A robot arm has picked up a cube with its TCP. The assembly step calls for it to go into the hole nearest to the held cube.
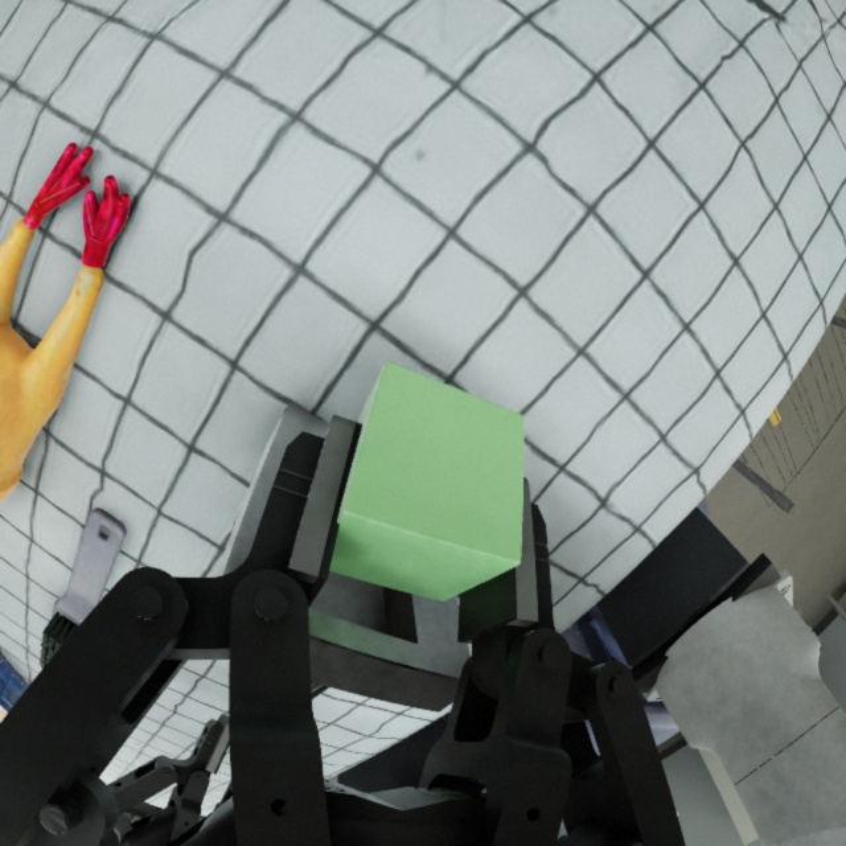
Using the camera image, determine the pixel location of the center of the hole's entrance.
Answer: [355, 568]
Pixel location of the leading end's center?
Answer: [392, 520]
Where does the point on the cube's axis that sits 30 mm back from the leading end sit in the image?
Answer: [438, 468]
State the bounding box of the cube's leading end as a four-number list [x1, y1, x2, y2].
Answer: [311, 442, 458, 602]
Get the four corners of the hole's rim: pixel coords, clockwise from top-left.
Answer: [302, 499], [405, 546], [418, 644], [284, 597]
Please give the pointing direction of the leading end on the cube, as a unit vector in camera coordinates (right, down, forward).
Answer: [-0.37, 0.54, 0.76]
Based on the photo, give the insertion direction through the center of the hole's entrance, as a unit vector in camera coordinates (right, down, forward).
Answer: [-0.56, 0.77, 0.30]
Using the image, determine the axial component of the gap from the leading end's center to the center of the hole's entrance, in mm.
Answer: 21 mm
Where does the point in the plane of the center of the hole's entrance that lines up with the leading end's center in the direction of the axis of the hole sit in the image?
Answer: [354, 567]
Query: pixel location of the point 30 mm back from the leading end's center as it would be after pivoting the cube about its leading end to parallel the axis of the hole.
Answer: [460, 432]
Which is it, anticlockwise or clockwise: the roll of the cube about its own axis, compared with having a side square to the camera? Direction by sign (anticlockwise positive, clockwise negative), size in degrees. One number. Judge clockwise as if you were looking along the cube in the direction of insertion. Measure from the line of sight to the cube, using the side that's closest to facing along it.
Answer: 27.4
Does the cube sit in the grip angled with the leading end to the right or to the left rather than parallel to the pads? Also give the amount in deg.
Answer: 0.0°
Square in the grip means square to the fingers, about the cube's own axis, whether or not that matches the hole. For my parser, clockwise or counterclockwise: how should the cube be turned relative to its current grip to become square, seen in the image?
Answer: counterclockwise
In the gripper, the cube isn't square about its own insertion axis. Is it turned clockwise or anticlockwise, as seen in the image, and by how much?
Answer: clockwise, 1.7°
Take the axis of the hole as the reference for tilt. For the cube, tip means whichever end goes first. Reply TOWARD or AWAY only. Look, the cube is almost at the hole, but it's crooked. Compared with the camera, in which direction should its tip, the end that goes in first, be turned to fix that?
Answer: TOWARD
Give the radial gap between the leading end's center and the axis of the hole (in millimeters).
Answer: 0 mm
